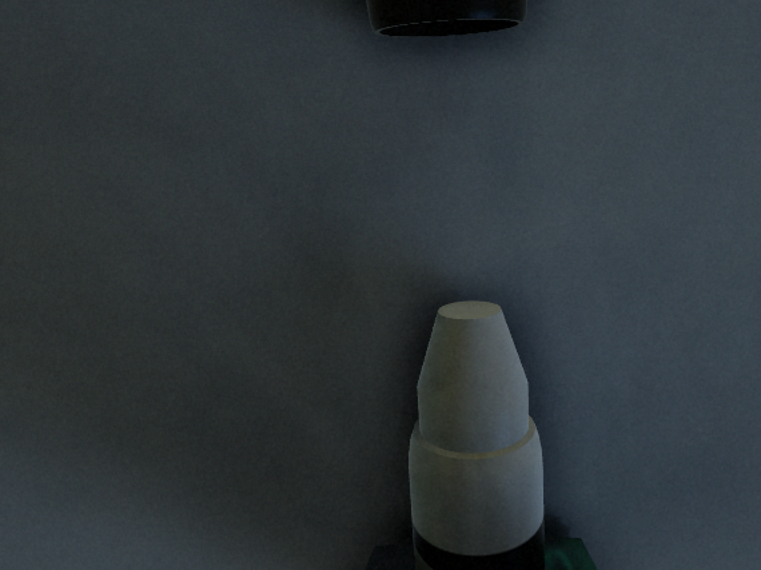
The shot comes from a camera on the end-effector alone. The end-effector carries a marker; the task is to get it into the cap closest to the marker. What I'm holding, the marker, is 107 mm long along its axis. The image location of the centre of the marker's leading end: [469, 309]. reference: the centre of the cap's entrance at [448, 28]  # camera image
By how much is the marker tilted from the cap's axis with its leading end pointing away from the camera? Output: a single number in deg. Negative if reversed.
5
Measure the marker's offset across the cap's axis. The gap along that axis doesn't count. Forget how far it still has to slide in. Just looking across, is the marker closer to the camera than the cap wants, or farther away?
farther away
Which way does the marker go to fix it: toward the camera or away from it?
Toward the camera, 2.2 mm.
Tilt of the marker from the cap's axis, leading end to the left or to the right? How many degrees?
right, 1 degree
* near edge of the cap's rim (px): [448, 20]
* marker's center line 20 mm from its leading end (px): [475, 452]
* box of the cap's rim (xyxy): [379, 19, 518, 36]
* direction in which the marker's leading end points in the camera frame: [-0.04, -0.98, -0.21]
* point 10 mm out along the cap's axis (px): [454, 126]
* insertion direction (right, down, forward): [-0.06, -0.95, -0.30]
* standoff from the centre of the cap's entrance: 32.7 mm
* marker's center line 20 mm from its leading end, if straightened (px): [477, 444]
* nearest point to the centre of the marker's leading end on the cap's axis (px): [465, 316]
